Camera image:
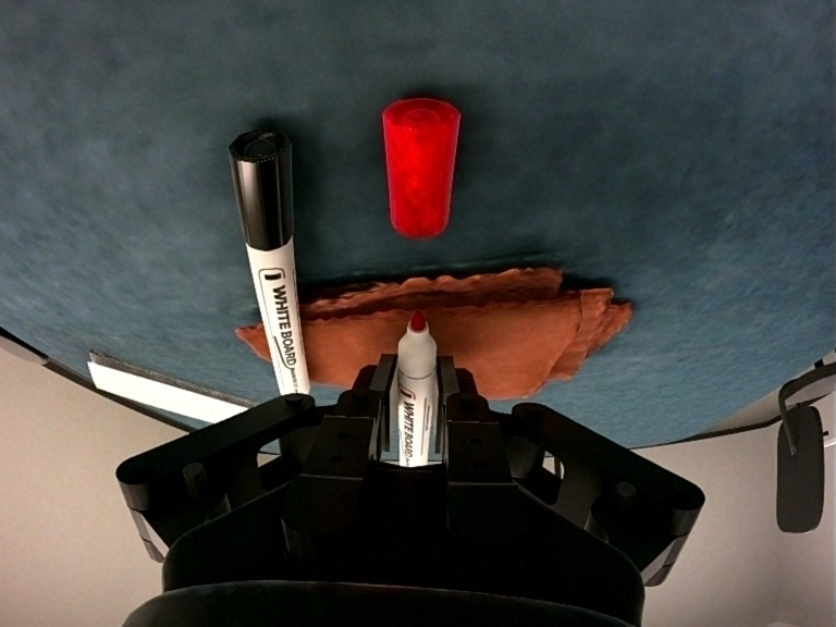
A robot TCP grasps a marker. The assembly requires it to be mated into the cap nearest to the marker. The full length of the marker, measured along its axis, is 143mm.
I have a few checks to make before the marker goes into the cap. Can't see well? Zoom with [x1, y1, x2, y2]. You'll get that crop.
[270, 150, 520, 400]
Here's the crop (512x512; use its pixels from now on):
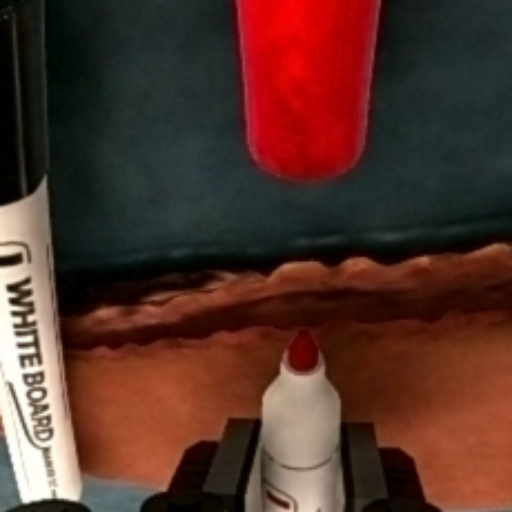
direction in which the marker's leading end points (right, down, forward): [0.02, -0.67, -0.74]
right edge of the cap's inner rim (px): [357, 144]
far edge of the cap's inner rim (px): [306, 112]
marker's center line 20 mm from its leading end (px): [301, 415]

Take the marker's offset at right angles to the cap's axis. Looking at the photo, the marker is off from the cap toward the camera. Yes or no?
Yes

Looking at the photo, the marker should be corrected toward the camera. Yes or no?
No

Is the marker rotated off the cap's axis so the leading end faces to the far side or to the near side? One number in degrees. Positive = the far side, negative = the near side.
+5

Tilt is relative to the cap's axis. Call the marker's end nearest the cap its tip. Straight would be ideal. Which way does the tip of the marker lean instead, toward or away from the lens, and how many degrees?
Away from the lens, 5°
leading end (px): [303, 333]
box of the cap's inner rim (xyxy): [255, 112, 357, 176]
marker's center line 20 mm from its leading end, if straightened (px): [302, 406]

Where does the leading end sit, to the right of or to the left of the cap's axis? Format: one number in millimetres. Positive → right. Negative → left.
+0.1

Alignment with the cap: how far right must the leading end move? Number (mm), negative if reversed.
-0.1
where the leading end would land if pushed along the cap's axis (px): [306, 185]

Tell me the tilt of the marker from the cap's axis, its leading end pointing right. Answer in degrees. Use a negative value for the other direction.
+1
